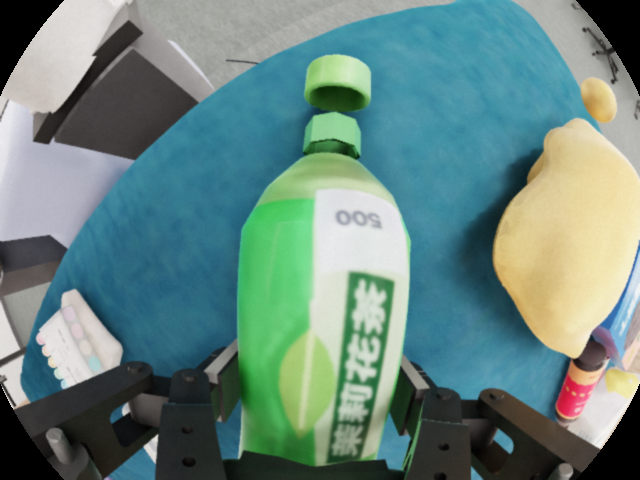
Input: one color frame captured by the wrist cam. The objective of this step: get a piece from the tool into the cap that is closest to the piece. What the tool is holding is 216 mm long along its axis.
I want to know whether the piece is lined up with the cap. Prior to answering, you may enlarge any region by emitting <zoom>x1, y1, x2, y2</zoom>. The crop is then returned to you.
<zoom>150, 0, 460, 310</zoom>
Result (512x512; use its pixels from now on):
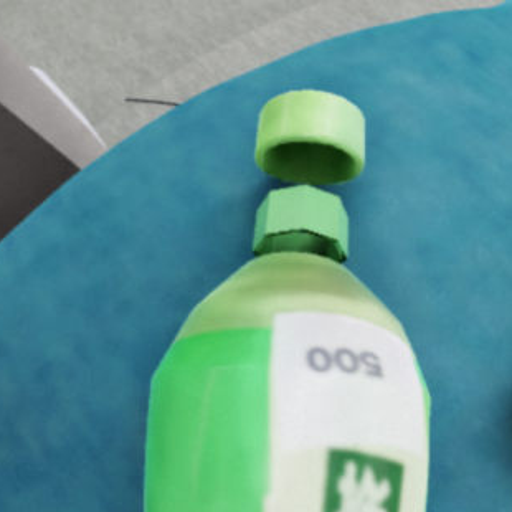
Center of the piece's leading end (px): (302, 212)
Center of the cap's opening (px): (309, 164)
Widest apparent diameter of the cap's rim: 97 px
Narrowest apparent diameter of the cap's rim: 42 px
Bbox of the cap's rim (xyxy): [260, 140, 357, 184]
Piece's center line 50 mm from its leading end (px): (290, 384)
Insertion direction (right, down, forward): [0.09, -0.99, -0.10]
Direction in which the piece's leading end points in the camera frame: [0.08, -0.98, 0.16]
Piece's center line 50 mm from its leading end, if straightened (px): (286, 386)
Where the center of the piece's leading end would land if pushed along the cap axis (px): (306, 172)
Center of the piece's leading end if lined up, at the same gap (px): (305, 205)
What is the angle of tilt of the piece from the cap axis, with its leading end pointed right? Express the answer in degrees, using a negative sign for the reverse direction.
-1
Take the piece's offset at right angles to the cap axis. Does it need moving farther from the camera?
No.
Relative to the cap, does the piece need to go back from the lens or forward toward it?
Forward toward the lens, 5.7 mm.
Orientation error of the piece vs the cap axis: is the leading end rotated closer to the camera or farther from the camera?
Farther
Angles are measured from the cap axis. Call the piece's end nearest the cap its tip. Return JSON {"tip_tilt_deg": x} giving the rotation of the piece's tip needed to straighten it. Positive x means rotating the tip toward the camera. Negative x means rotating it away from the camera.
{"tip_tilt_deg": 15}
